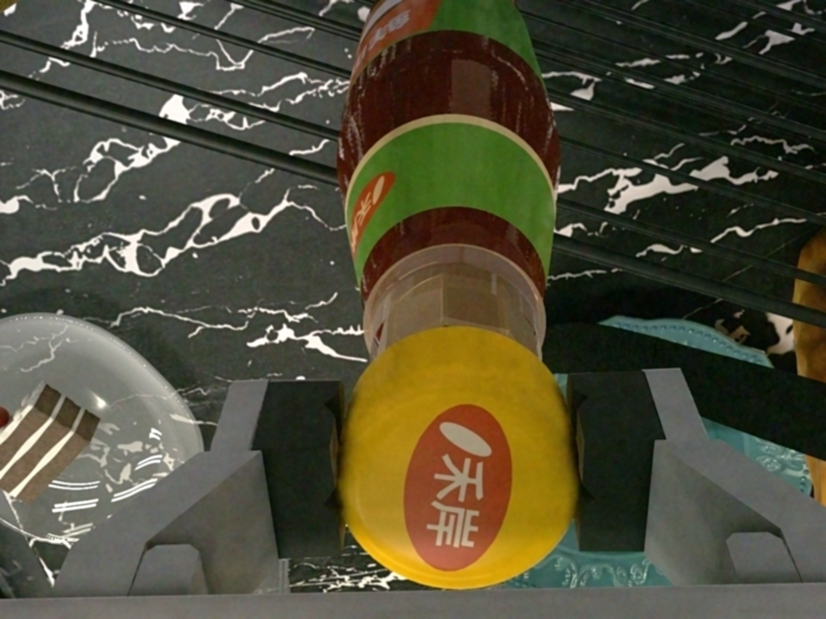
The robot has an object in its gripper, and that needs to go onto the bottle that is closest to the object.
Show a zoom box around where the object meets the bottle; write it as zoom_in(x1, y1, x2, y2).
zoom_in(320, 250, 660, 590)
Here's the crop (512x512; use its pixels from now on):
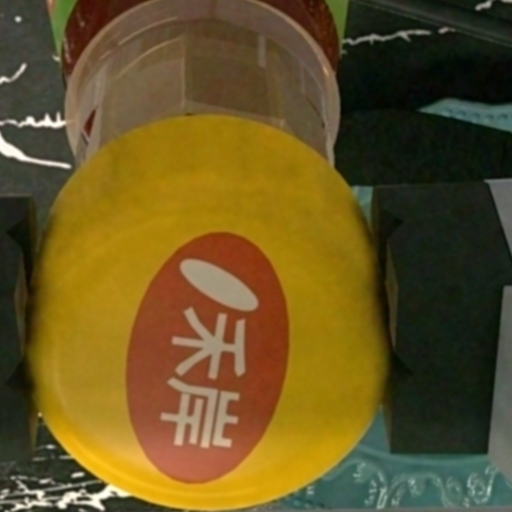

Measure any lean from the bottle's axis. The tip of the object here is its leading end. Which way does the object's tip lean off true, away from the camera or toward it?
Away

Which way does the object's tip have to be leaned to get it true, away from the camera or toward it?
Toward
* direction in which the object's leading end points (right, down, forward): [0.03, -0.31, 0.95]
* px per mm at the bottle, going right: 10.0
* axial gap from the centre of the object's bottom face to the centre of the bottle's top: 13.0 mm
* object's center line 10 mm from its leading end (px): (206, 321)
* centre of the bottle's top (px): (205, 209)
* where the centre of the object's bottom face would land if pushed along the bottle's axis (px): (203, 193)
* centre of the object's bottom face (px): (205, 272)
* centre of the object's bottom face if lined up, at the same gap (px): (208, 289)

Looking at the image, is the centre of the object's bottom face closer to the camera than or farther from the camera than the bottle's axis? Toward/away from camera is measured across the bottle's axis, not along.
closer

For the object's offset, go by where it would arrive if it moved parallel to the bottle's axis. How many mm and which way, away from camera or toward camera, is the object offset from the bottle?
2.0 mm toward the camera.
